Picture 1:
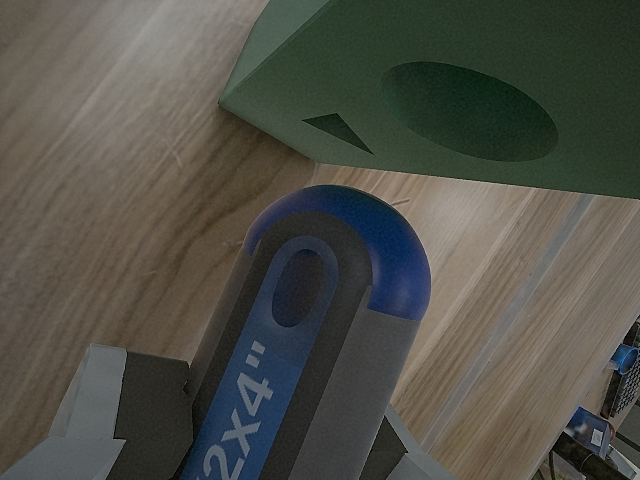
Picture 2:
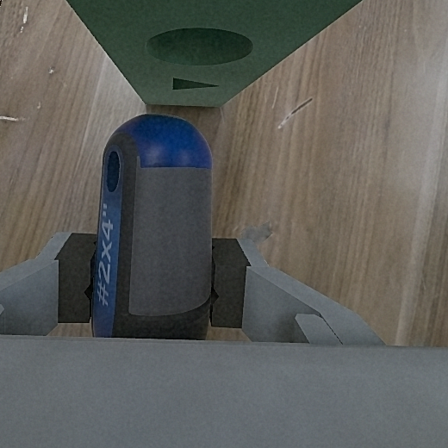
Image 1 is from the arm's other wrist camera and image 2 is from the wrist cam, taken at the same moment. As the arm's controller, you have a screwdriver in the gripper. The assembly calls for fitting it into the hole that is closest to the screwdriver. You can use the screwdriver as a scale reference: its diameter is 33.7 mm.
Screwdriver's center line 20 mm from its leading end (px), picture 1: [322, 300]
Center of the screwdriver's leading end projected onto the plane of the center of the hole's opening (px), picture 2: [163, 48]
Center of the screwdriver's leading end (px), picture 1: [364, 198]
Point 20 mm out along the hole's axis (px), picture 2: [195, 110]
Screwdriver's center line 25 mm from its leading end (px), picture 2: [156, 196]
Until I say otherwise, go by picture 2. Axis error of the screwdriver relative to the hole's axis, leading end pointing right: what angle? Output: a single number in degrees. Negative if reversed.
-1
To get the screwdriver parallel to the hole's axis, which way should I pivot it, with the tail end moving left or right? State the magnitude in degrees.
1 degree left
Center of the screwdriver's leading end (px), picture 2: [159, 116]
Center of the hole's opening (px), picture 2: [197, 50]
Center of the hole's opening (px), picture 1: [458, 119]
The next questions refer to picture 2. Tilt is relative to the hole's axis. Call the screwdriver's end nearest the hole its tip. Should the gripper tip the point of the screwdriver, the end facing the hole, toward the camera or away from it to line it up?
Toward the camera
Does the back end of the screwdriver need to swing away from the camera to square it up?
Yes
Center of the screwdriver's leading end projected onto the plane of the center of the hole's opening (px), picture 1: [420, 85]
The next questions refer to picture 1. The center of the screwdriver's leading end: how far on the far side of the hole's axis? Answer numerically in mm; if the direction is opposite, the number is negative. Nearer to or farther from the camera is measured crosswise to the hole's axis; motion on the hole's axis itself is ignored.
-6.9
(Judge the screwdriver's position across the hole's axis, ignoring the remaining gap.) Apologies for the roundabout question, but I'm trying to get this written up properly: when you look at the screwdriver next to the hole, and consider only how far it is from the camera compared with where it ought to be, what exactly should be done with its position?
Move it farther from the camera
